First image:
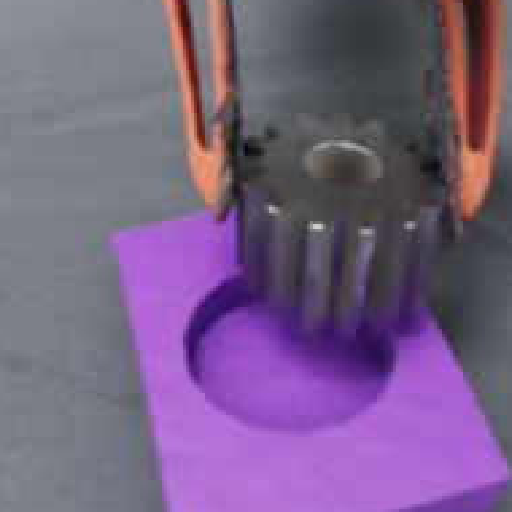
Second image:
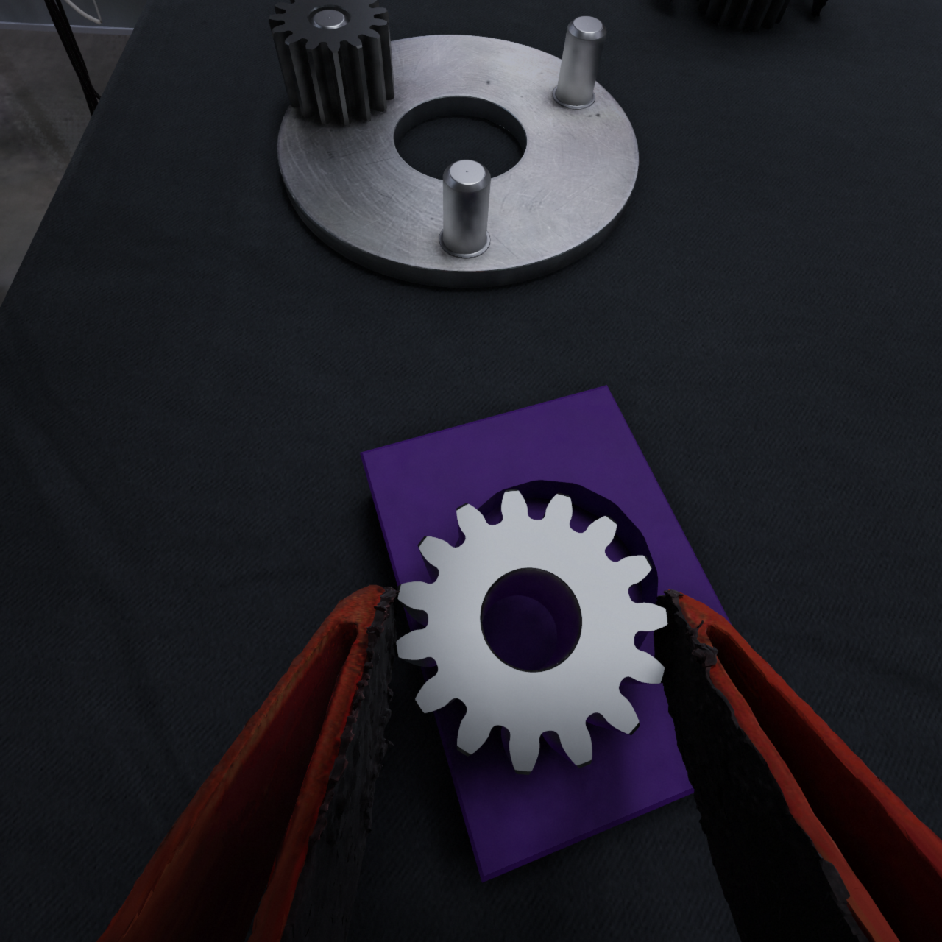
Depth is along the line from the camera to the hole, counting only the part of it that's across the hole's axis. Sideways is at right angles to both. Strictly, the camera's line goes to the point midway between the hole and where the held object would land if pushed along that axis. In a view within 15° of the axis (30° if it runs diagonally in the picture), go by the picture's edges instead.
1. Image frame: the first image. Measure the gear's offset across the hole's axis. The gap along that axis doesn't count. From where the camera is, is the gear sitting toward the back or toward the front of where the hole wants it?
back

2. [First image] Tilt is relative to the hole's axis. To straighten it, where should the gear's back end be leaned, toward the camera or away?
It should be leaned toward the camera.

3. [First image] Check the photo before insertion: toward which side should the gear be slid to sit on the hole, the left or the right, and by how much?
The left, 8 mm

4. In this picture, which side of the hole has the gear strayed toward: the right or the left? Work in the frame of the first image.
It has strayed toward the right.

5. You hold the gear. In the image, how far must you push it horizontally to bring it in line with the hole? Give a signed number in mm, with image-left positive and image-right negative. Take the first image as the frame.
+8 mm

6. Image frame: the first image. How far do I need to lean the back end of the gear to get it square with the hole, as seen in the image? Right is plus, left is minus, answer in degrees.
-2.4°

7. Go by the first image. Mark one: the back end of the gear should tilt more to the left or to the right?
left
